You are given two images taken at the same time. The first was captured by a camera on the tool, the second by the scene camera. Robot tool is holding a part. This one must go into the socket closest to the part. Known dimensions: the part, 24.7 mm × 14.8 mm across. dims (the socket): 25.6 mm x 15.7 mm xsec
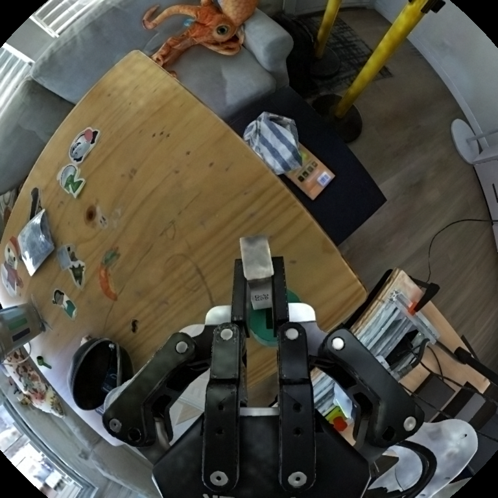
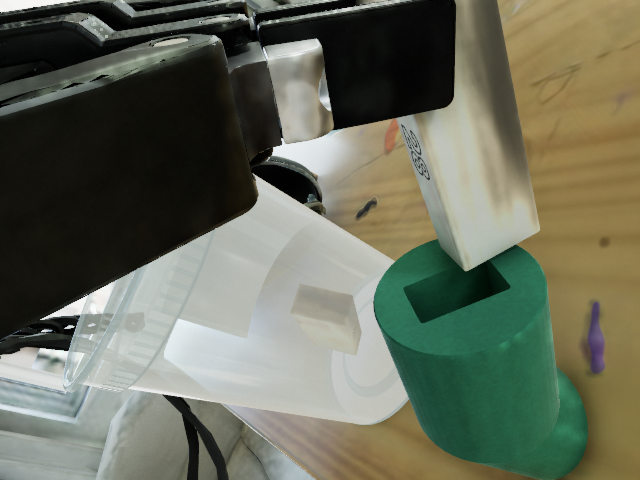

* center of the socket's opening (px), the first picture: (275, 313)
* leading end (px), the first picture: (260, 294)
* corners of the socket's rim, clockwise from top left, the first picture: (265, 298), (284, 297), (286, 328), (266, 329)
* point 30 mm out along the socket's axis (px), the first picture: (277, 302)
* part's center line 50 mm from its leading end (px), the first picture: (258, 273)
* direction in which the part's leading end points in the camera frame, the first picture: [0.08, 0.45, 0.89]
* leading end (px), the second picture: (488, 239)
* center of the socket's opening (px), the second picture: (454, 287)
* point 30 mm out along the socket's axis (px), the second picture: (431, 201)
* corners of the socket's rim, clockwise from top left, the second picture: (402, 287), (484, 254), (512, 287), (421, 324)
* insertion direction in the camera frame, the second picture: [0.34, 0.76, 0.56]
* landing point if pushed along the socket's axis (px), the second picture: (489, 243)
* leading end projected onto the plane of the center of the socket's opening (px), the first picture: (260, 294)
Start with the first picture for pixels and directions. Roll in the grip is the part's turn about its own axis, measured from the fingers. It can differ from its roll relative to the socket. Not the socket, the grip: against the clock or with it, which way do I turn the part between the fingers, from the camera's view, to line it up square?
with
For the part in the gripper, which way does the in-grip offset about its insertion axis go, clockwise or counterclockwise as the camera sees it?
counterclockwise
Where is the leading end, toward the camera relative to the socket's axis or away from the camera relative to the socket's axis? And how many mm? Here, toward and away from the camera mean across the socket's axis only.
away, 15.5 mm
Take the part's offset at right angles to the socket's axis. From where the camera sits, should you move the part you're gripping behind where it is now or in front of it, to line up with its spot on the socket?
In front
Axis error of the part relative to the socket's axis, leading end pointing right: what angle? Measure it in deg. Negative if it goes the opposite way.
0
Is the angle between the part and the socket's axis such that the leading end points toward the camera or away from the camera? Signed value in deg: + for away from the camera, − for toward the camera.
3
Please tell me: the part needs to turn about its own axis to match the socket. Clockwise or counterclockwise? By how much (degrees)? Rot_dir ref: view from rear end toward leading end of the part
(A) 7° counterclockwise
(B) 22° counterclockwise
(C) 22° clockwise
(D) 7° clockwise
D
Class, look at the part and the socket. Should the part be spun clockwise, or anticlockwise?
clockwise
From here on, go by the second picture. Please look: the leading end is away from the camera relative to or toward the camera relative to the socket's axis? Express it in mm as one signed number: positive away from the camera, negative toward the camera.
15.6
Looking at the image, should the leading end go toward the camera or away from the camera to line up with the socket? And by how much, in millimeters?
toward, 15.6 mm
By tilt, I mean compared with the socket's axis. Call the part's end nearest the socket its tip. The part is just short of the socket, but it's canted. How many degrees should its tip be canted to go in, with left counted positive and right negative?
+3°
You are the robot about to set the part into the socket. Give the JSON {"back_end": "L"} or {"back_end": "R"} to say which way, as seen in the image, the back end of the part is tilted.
{"back_end": "L"}
